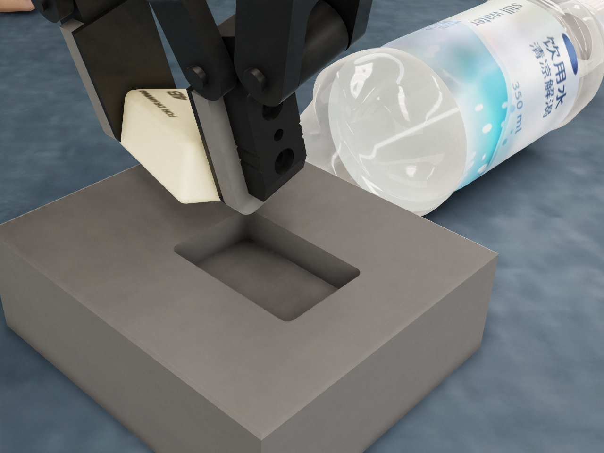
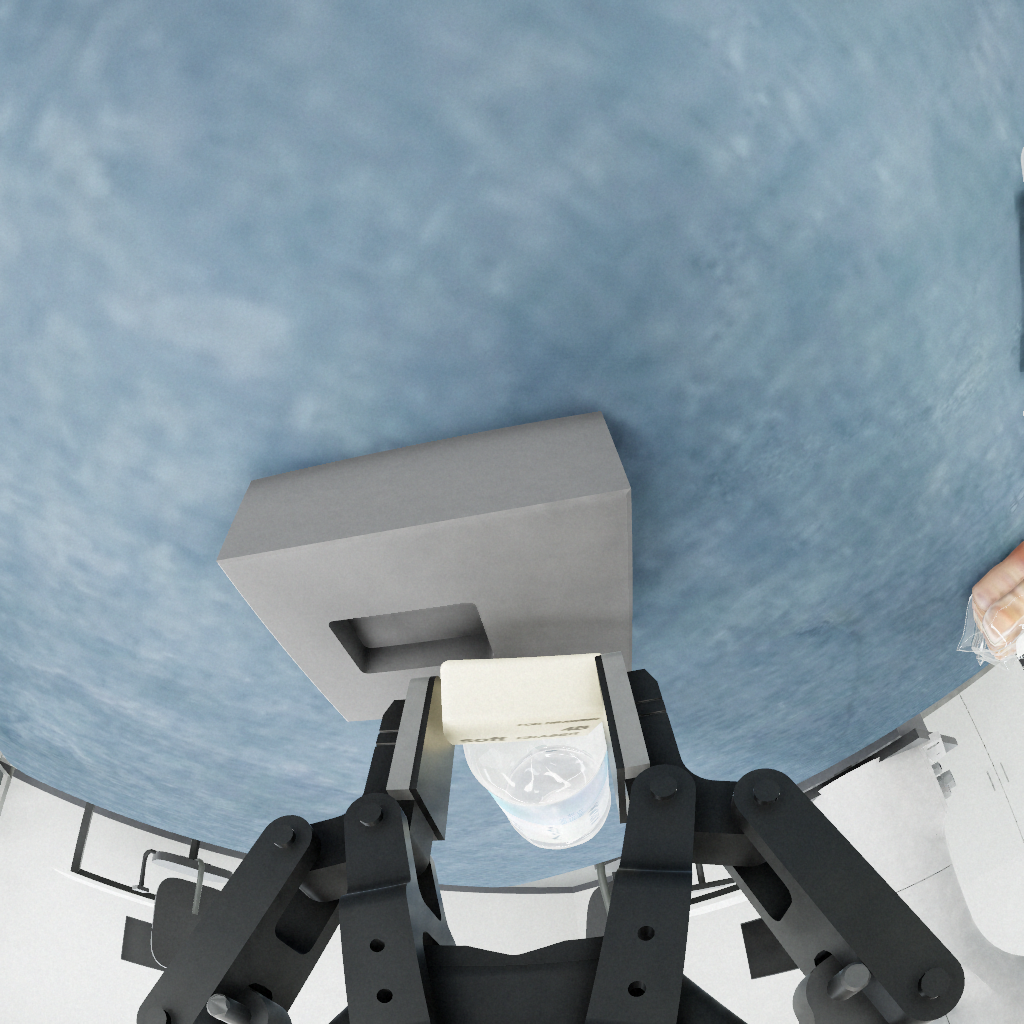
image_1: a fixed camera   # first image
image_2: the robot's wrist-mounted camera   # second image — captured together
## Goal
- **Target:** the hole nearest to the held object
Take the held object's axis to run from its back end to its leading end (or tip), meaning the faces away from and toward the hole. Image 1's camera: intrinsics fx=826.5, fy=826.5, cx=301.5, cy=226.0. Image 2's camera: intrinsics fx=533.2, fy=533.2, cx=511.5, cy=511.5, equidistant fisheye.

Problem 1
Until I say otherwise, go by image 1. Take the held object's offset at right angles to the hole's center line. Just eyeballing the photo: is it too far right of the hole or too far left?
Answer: It's too far left.

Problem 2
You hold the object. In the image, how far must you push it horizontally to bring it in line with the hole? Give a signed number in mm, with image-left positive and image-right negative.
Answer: -18 mm

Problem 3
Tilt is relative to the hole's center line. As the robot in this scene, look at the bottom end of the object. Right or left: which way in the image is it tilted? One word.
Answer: left

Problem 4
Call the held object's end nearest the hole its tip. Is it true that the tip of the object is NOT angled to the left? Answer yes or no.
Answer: no

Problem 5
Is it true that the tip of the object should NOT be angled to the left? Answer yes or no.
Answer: yes

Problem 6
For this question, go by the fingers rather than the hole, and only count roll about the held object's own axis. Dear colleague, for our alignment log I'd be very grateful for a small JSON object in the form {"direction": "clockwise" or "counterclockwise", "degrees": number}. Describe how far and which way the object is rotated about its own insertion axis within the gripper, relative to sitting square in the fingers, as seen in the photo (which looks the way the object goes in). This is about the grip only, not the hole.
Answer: {"direction": "clockwise", "degrees": 15}

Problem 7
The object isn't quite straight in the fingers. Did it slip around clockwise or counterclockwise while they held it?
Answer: It slipped around clockwise, 15 degrees.

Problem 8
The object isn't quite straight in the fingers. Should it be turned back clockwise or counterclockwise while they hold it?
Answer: It should be turned back counterclockwise, 15 degrees.

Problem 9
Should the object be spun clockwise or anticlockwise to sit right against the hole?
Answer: anticlockwise

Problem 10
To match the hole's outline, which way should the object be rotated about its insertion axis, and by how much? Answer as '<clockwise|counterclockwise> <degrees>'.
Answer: counterclockwise 15

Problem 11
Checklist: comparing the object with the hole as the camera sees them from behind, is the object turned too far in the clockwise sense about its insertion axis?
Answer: Yes

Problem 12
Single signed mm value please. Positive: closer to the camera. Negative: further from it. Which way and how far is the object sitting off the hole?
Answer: -22

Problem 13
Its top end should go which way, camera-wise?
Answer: Toward the camera.

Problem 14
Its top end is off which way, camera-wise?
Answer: Away from the camera.
